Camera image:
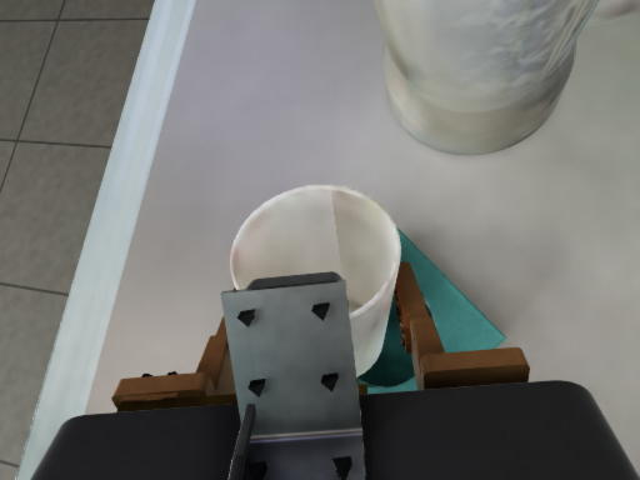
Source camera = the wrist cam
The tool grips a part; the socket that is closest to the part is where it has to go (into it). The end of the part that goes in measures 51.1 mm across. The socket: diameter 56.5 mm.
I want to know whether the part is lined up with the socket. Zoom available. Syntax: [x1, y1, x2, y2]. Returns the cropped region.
[220, 190, 510, 480]
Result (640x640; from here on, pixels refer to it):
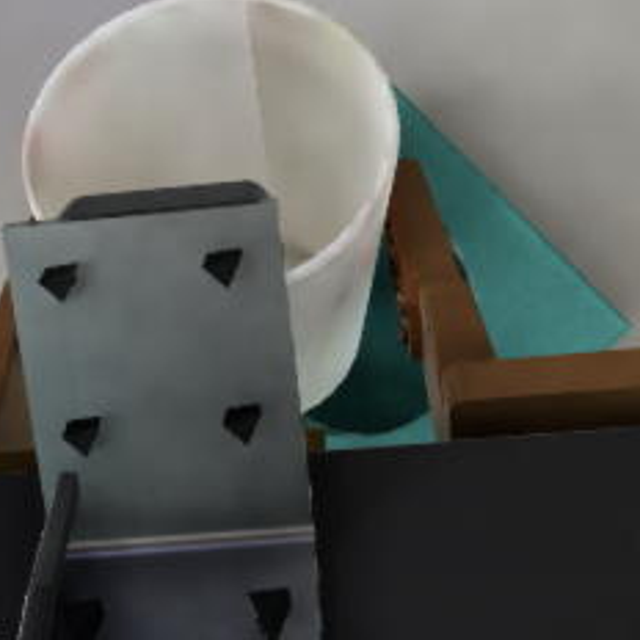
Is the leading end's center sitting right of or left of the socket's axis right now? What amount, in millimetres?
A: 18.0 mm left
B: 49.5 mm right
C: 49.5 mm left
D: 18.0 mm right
A
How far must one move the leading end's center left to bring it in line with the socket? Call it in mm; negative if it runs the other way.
-18.0
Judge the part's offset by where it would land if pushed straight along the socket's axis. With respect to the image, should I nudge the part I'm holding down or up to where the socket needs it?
up
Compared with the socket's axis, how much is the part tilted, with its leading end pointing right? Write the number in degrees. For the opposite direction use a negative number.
-4
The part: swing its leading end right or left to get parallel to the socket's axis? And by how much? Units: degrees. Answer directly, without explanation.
right, 4°
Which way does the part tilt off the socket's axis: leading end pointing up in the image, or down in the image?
down
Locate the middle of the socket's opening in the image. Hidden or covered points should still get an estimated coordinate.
[346, 305]
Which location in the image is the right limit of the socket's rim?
[477, 302]
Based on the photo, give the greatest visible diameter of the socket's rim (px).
258 px
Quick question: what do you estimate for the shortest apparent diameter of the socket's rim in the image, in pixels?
251 px
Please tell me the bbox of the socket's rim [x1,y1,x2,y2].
[224, 181, 476, 437]
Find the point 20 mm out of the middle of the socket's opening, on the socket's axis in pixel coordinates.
[335, 296]
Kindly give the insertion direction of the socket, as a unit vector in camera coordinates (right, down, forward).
[0.23, 0.26, 0.94]
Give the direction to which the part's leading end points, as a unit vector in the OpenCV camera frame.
[0.14, 0.57, 0.81]
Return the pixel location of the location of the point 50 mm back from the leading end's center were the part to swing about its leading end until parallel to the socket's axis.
[204, 304]
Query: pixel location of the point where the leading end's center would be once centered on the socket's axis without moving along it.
[341, 301]
